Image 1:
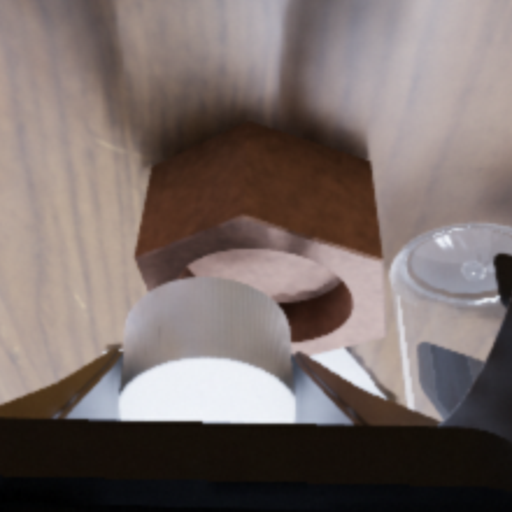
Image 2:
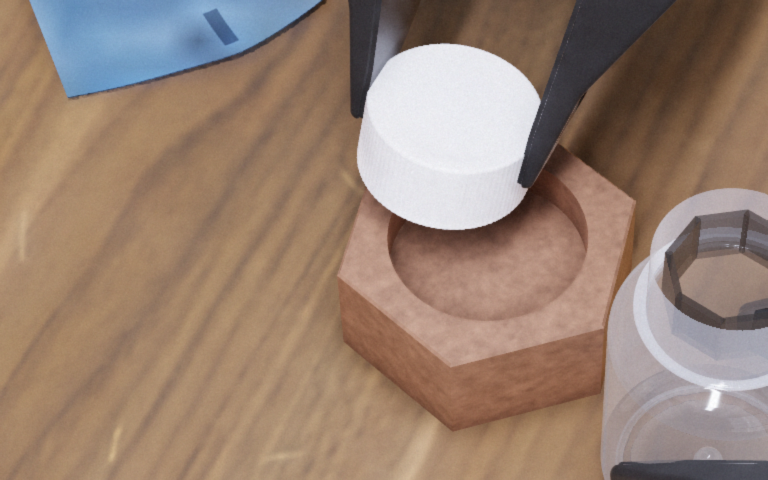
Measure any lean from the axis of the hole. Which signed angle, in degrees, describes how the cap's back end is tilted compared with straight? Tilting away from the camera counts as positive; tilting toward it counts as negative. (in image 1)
-10°
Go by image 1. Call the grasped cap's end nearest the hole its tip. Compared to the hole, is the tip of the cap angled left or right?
Left.
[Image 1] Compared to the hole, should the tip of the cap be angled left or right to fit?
Right.
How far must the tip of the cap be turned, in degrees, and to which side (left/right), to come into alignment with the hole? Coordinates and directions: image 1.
6 degrees, right
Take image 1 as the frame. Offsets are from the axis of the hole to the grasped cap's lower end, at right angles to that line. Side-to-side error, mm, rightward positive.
-12.5 mm
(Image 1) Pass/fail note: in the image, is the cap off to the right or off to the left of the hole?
Off to the left
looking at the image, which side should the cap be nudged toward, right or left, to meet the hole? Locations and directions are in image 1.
right
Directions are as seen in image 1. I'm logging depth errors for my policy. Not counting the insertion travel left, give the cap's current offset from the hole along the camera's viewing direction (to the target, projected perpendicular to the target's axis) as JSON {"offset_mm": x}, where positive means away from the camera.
{"offset_mm": -5.6}
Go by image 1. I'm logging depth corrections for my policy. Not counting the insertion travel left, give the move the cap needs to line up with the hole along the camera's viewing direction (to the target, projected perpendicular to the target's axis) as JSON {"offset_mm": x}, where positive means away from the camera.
{"offset_mm": 5.6}
